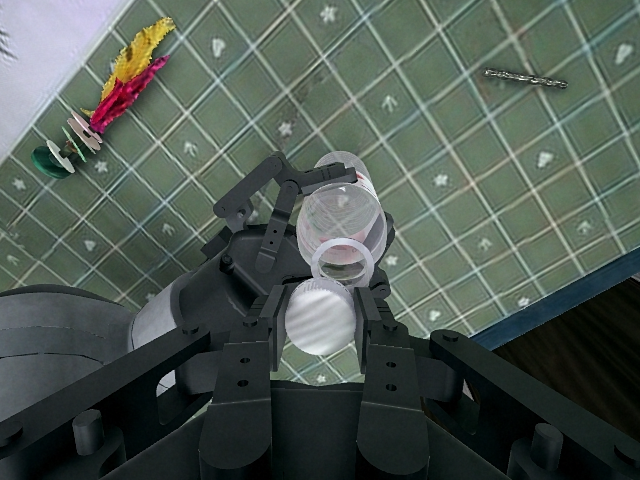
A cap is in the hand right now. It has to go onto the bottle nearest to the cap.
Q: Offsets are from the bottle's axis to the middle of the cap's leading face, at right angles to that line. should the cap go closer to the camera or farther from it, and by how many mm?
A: closer to the camera, 10.4 mm
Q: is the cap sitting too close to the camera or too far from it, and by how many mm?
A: too far from the camera, 10.4 mm
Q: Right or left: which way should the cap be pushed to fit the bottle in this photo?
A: It should be pushed to the right.
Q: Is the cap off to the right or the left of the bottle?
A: It's off to the left.
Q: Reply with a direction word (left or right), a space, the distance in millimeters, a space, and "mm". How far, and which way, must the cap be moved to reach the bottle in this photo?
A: right 10.1 mm
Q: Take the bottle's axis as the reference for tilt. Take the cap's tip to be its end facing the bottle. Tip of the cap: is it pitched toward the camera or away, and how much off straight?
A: Away, 11.7°
